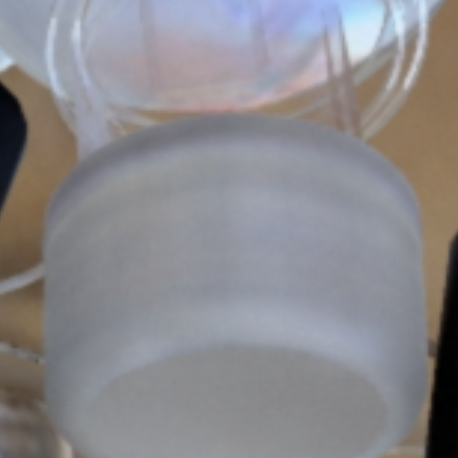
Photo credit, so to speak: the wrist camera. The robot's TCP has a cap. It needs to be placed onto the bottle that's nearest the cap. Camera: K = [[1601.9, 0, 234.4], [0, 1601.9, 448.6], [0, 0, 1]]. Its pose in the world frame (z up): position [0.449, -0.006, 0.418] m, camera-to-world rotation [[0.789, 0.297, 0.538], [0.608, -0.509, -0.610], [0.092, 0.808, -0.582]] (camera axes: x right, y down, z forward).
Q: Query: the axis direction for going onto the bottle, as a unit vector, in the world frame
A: [0.00, 0.00, -1.00]
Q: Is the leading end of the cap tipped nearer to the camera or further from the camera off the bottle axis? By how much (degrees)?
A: nearer, 9.5°
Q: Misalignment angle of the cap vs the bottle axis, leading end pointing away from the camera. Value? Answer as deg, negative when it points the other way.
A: -9.5
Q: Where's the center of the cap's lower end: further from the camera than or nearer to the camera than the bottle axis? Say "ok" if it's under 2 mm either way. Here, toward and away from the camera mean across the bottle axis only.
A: ok
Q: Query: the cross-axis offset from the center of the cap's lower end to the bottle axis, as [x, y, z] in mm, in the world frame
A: [0.0, -0.1, 0.0]
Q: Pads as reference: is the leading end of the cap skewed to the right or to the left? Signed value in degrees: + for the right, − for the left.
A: 0.4
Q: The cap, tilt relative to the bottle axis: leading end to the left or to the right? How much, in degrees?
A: right, 4.9°
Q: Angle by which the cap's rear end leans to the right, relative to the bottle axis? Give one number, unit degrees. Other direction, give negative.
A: -4.9
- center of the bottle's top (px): (224,177)
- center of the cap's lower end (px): (232,227)
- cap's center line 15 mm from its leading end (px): (236,393)
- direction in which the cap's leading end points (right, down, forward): [-0.02, -0.90, 0.44]
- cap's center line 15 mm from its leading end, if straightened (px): (250,374)
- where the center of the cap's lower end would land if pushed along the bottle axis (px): (225,176)
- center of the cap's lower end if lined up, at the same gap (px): (231,228)
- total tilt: 10.7°
